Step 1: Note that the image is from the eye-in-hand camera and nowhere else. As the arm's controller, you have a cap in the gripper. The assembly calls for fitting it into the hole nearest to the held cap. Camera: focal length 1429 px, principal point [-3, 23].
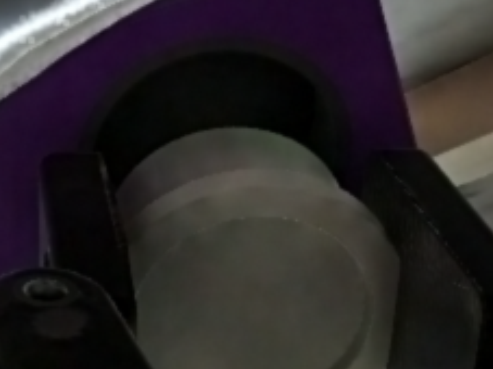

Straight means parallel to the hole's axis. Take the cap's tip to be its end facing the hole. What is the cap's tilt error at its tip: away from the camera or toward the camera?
The tip is off by 2° away from the camera.

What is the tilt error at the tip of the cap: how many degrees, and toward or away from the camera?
2° away from the camera

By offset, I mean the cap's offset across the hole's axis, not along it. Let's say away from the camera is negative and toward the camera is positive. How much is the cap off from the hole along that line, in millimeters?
-5 mm
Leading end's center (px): [224, 231]
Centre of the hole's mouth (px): [214, 158]
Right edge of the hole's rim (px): [333, 120]
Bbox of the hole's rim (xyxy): [92, 50, 336, 257]
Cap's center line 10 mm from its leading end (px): [239, 281]
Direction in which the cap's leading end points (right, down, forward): [-0.03, -0.44, 0.90]
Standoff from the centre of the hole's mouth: 8 mm
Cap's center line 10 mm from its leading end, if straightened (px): [241, 283]
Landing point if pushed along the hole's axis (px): [212, 195]
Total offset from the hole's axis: 5 mm
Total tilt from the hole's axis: 2°
